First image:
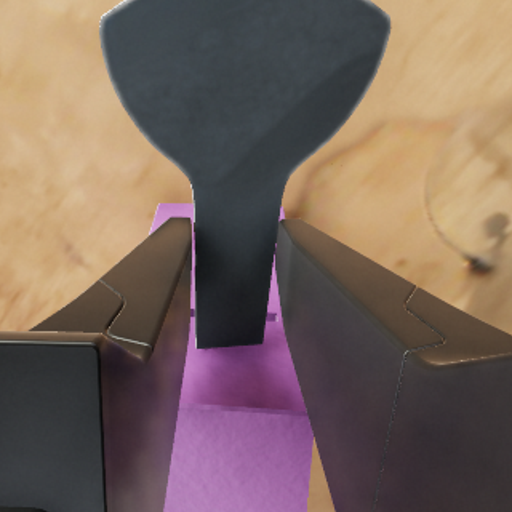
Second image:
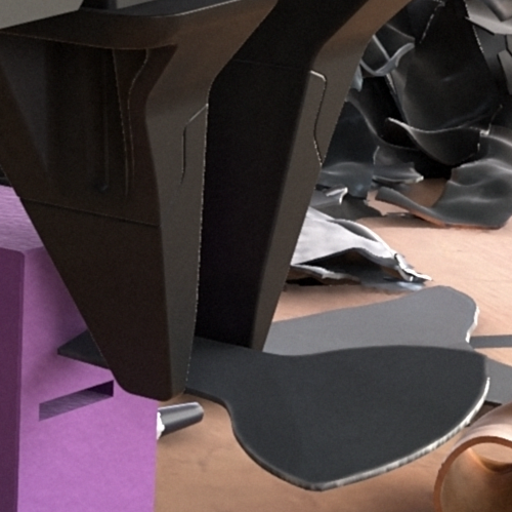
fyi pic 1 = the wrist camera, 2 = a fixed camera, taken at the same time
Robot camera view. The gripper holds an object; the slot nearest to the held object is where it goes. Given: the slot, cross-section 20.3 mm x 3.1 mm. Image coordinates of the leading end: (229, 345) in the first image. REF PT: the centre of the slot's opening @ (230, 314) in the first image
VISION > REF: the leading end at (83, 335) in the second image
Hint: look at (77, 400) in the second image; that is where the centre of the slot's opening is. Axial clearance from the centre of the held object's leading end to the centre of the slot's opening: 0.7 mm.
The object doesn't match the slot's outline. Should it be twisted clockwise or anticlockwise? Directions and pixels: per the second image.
clockwise
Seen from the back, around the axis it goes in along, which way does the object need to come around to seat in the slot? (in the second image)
Clockwise
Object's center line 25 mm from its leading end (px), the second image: (201, 366)
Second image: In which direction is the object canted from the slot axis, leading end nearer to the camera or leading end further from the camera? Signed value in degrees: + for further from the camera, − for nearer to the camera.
+2
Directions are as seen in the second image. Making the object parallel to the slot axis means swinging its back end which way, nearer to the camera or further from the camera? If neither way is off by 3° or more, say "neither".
neither
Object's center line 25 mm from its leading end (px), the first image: (235, 235)
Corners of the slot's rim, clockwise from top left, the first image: (185, 308), (276, 312), (277, 321), (184, 316)
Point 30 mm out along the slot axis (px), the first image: (233, 190)
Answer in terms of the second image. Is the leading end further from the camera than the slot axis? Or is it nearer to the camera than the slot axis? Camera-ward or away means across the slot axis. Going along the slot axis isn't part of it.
Nearer
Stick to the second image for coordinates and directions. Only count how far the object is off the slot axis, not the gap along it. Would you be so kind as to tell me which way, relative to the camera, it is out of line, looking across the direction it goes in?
Toward the camera
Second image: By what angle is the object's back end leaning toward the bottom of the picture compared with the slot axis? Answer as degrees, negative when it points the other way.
+1
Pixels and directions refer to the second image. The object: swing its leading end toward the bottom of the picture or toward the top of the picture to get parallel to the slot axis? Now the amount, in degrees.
1° down
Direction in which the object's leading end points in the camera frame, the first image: [-0.01, 0.93, 0.37]
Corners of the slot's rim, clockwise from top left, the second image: (39, 403), (114, 379), (113, 396), (38, 421)
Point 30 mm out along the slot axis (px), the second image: (221, 436)
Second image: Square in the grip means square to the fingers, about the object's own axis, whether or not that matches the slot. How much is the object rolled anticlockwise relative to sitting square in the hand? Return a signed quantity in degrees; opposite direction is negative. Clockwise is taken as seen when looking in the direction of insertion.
+8
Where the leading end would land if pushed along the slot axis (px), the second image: (79, 334)
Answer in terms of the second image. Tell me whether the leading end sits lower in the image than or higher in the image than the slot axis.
Higher
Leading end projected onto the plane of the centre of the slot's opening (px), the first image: (229, 348)
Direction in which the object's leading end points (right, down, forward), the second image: [-0.81, -0.19, 0.56]
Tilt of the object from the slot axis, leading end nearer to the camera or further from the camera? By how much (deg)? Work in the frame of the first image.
1° nearer
